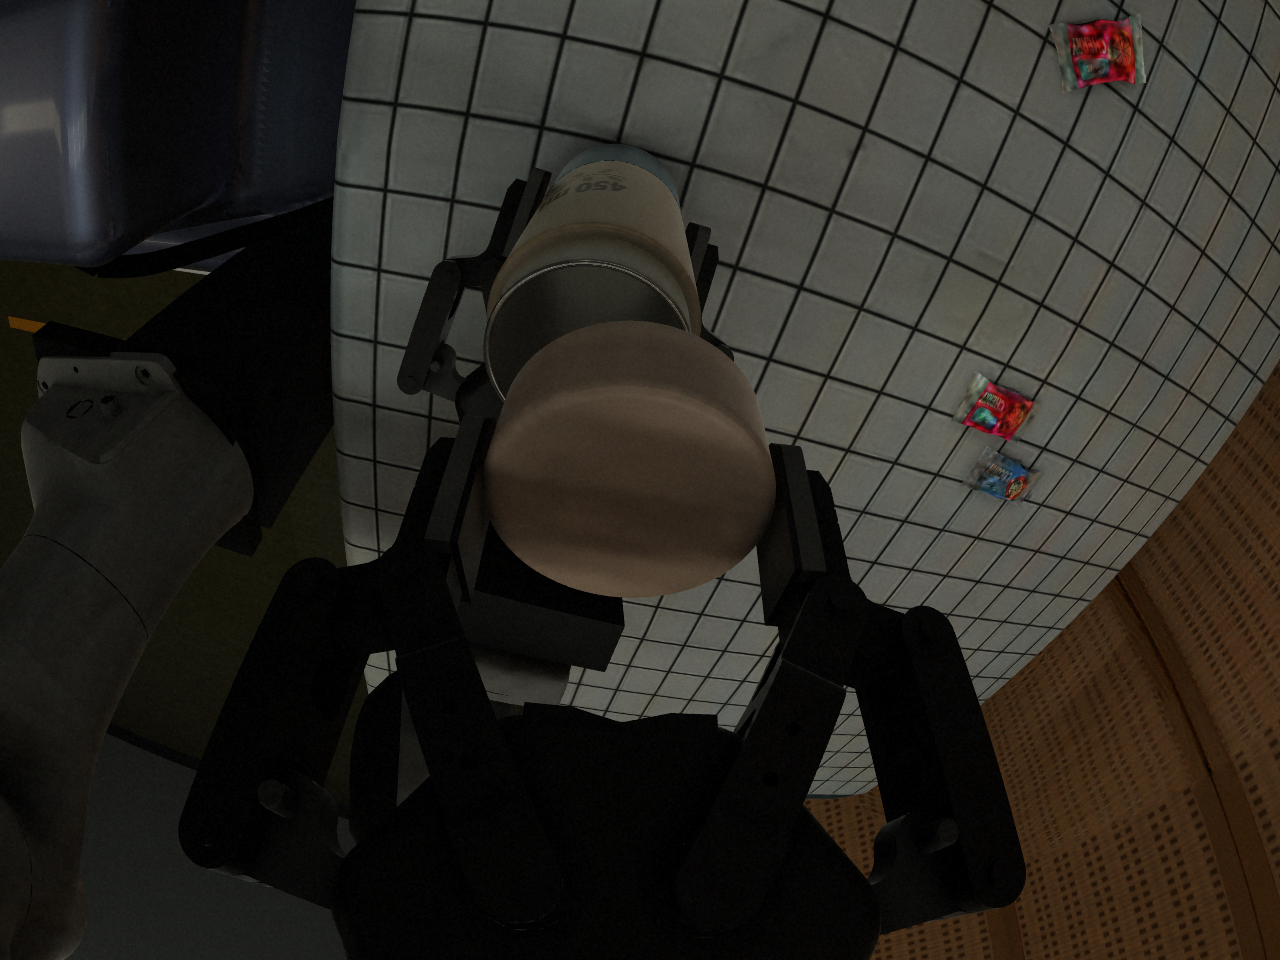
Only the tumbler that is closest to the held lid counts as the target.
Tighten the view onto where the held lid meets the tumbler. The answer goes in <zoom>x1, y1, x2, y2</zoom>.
<zoom>350, 70, 850, 570</zoom>
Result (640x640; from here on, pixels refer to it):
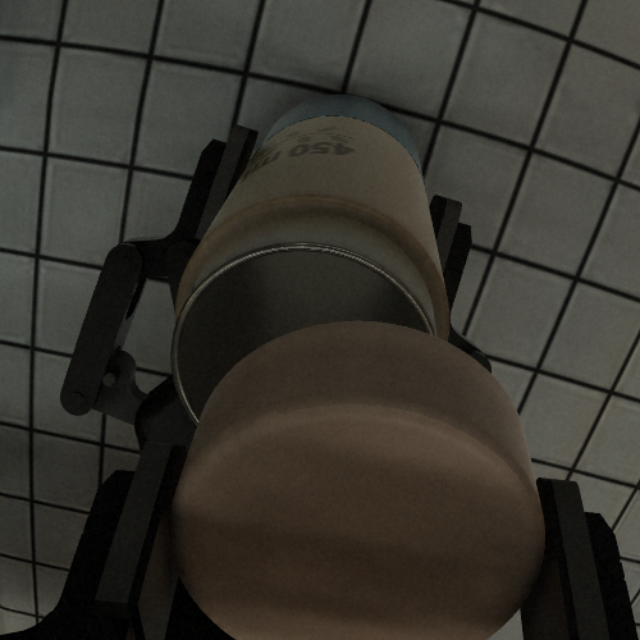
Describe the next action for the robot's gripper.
Shift the held lid 13.0 mm to the left and 8.1 mm toward the viewer. Then slide it straight on.
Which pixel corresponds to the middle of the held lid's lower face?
[360, 469]
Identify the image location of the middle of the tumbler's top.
[303, 371]
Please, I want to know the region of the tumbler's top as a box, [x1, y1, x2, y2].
[169, 241, 440, 479]
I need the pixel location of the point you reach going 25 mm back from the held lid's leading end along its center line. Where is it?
[355, 561]
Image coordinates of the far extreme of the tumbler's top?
[296, 480]
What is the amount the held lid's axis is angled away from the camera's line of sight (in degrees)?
38 degrees
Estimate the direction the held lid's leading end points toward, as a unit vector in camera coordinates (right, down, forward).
[0.02, -0.66, 0.75]
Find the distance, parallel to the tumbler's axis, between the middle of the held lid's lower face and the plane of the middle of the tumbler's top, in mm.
21.6 mm
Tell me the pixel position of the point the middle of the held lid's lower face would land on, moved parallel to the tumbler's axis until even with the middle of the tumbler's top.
[362, 409]
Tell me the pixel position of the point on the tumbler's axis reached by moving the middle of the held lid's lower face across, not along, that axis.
[294, 428]
